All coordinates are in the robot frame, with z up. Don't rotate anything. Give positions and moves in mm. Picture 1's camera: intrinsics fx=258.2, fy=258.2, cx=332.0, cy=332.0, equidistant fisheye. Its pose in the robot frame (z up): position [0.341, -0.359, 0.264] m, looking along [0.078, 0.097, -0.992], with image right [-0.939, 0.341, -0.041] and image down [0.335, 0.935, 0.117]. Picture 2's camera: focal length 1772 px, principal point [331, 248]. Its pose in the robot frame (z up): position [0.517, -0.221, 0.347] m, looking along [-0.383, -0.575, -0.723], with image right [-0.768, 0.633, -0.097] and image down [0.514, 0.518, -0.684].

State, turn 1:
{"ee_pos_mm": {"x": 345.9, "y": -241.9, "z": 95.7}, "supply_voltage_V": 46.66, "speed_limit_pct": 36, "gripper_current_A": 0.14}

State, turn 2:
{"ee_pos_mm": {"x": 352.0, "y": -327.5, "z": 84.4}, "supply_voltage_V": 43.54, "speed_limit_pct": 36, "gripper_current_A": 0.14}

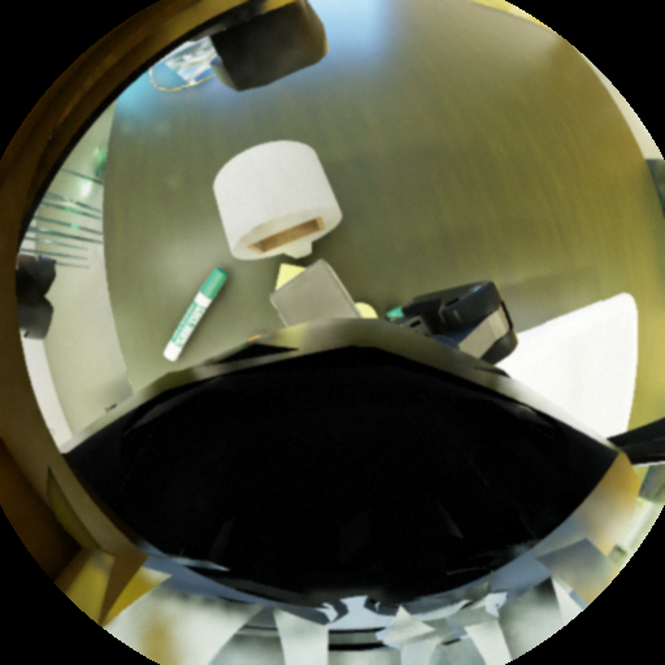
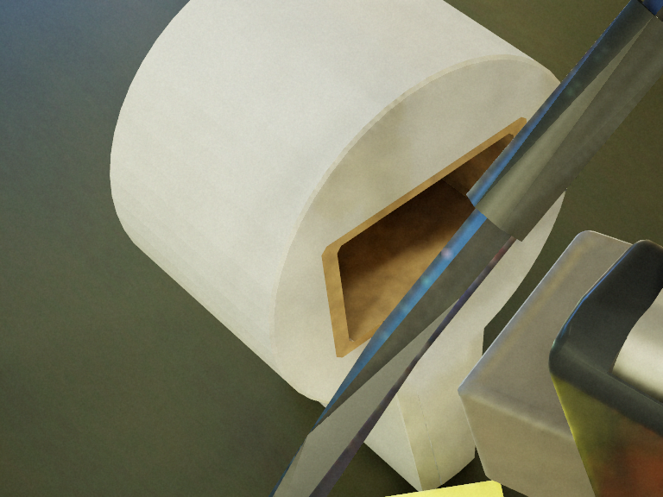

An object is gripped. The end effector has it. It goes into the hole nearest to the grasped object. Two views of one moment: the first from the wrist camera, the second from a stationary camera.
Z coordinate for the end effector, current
84.4 mm
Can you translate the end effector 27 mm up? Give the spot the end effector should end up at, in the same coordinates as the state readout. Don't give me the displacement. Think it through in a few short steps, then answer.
Now at {"x": 352.0, "y": -327.5, "z": 84.4}
Move by {"x": 0.0, "y": 0.0, "z": 27.0}
x: 352.0 + 0.0 = 352.0
y: -327.5 + 0.0 = -327.5
z: 84.4 + 27.0 = 111.4
Answer: {"x": 352.0, "y": -327.5, "z": 111.4}
